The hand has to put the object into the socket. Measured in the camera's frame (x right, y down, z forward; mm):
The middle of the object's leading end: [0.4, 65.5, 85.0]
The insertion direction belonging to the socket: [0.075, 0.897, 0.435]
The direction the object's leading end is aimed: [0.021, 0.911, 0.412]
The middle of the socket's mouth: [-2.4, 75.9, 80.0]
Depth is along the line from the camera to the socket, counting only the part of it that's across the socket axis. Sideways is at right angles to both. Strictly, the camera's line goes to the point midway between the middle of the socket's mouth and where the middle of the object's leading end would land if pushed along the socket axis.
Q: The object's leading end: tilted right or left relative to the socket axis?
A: left

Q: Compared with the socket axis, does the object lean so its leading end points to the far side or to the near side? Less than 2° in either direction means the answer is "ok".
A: ok

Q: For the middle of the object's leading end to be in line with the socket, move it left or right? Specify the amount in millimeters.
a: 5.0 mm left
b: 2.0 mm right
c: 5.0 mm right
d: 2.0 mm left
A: a

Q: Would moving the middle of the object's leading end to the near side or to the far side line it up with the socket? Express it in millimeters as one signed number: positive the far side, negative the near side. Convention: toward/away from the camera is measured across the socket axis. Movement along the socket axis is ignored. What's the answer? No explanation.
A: -8.2
